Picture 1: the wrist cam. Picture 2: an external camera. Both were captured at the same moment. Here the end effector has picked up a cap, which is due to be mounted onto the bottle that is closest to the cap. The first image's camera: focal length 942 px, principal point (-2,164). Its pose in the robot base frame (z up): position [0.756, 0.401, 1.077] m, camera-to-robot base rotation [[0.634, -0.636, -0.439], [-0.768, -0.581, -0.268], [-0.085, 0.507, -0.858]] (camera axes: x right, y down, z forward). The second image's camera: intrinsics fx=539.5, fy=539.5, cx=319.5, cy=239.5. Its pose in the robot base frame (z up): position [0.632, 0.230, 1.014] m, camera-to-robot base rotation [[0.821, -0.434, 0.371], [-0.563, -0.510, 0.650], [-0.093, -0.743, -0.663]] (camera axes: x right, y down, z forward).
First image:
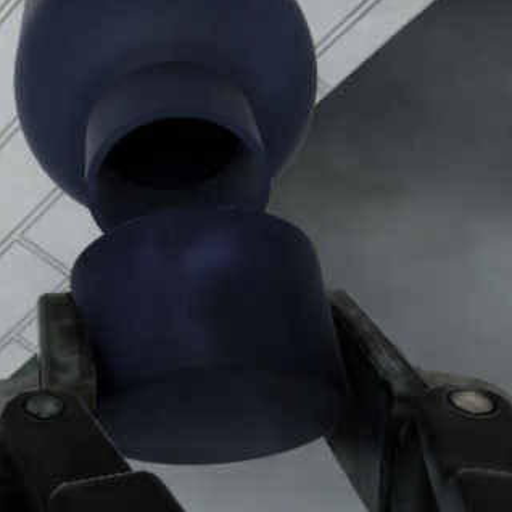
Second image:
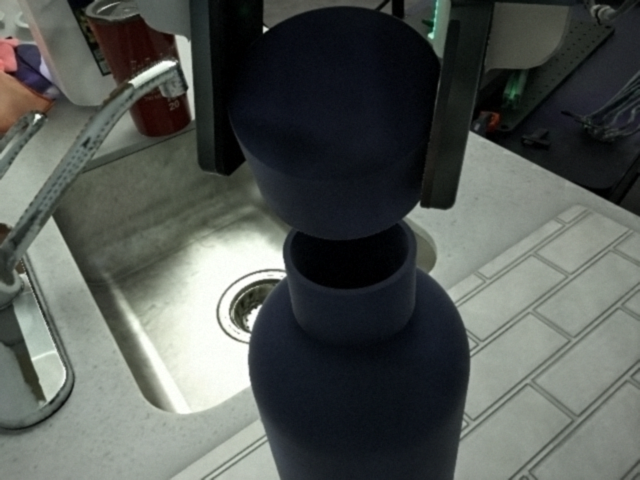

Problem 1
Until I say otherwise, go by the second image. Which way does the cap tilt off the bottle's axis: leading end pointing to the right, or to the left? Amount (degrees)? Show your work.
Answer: Leading end at (343,160)
20 mm back along its center line: (336,107)
If it were straight, that would be at (337,82)
The difference has a component of 3.0 px to the left
At about 4.76 px/mm, that's 3.0 / 4.76 = 0.6 mm
Its tail end leans asin(0.6 / 20) = 2° that way, so its leading end points to the right
Answer: Right, 2 deg
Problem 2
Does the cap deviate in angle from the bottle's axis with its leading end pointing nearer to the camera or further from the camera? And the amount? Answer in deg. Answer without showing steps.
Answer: Further, 23 deg
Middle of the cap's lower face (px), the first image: (190,270)
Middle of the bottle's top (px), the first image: (177,189)
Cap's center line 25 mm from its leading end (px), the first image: (210,407)
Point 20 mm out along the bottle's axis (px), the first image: (185,247)
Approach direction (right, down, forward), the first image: [0.08, -0.51, 0.86]
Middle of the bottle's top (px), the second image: (348,245)
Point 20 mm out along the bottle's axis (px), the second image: (344,186)
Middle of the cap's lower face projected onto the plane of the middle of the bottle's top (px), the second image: (349,244)
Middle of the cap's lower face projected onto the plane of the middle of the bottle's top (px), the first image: (178,187)
